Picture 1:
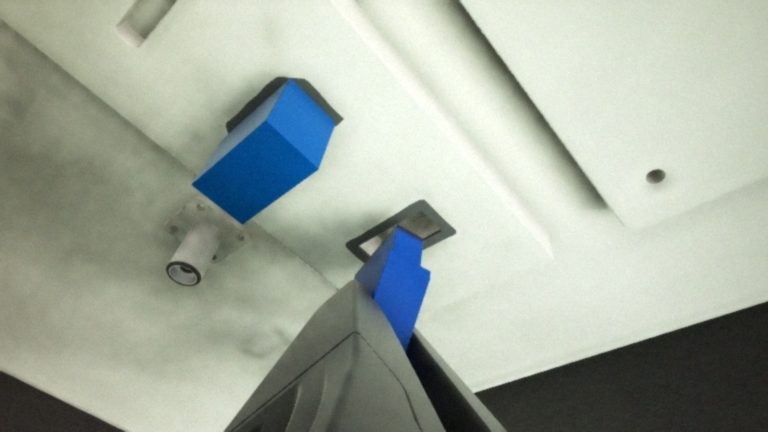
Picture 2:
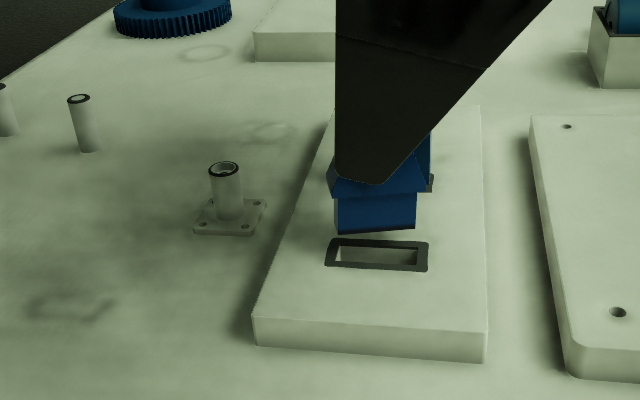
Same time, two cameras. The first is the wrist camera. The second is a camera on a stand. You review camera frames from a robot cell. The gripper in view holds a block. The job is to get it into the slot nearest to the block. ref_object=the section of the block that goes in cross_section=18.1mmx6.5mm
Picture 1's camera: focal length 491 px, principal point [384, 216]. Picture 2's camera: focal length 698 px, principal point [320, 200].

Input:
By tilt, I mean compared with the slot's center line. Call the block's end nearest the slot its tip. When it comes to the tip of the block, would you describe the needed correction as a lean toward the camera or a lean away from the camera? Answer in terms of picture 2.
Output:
Away
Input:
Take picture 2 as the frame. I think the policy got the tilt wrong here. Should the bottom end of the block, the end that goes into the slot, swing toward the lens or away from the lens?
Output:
away
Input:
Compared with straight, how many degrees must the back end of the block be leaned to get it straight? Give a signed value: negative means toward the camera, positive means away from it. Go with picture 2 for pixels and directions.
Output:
-3°
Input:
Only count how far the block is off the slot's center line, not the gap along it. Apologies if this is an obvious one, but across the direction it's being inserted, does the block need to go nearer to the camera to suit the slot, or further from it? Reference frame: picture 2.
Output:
nearer
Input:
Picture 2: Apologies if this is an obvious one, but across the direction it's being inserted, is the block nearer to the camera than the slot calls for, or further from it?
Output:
further
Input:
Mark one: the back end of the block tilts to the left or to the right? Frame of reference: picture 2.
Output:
right
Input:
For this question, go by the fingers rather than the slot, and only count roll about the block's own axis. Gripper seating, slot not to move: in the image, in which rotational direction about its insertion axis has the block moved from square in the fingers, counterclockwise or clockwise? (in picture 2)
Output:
Counterclockwise
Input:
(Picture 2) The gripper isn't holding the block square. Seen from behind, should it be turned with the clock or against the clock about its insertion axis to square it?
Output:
It should be turned with the clock.
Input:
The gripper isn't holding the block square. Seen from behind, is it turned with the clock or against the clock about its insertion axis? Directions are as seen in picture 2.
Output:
It's turned against the clock.
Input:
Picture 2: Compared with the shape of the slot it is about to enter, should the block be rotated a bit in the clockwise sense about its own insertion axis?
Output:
Yes
